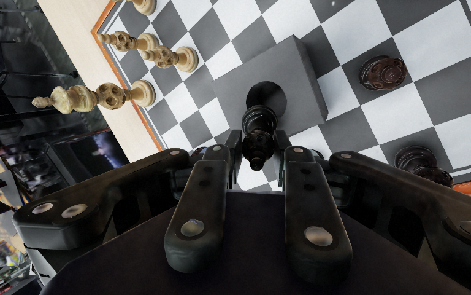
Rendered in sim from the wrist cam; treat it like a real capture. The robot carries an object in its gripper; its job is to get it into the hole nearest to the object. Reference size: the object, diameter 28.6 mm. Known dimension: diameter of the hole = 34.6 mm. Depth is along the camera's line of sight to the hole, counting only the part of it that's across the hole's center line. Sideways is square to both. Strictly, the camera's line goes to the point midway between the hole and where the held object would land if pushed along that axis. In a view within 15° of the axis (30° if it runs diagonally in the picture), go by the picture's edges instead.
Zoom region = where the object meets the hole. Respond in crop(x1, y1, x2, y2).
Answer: crop(140, 40, 320, 220)
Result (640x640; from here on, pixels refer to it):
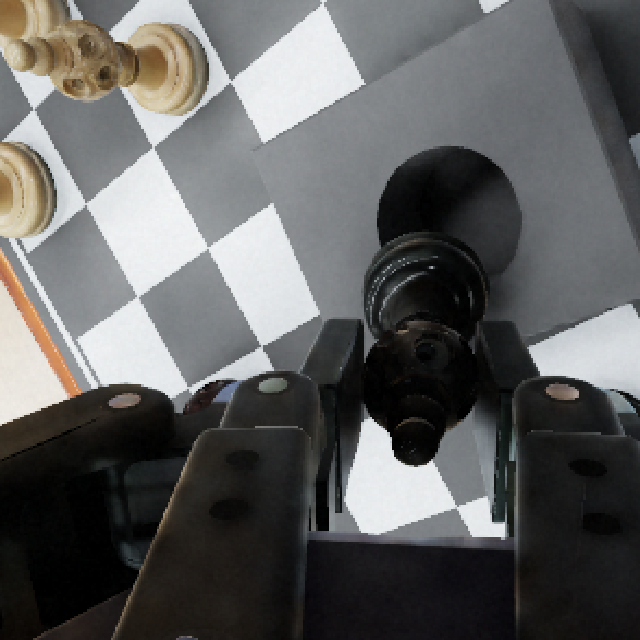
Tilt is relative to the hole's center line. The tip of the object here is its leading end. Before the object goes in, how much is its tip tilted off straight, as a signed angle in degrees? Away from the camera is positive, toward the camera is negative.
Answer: +12.5°
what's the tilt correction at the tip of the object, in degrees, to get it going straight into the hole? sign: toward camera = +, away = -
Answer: +12.5°
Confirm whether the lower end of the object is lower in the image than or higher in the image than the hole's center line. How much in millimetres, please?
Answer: Lower, 11 mm
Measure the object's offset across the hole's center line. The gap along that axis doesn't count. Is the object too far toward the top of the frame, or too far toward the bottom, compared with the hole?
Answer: Too far toward the bottom
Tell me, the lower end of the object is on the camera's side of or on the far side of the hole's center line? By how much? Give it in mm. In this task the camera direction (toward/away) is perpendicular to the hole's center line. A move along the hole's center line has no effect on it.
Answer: Far side, 9 mm
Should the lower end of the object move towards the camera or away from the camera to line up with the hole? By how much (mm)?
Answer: Towards, 9 mm
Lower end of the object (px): (425, 291)
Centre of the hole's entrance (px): (446, 225)
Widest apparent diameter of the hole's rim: 154 px
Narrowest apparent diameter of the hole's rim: 144 px
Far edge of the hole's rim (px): (384, 257)
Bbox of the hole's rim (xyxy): [377, 146, 522, 299]
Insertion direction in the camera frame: [0.43, -0.30, 0.85]
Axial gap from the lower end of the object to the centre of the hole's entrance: 7 mm
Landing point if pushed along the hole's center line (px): (435, 285)
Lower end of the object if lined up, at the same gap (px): (436, 229)
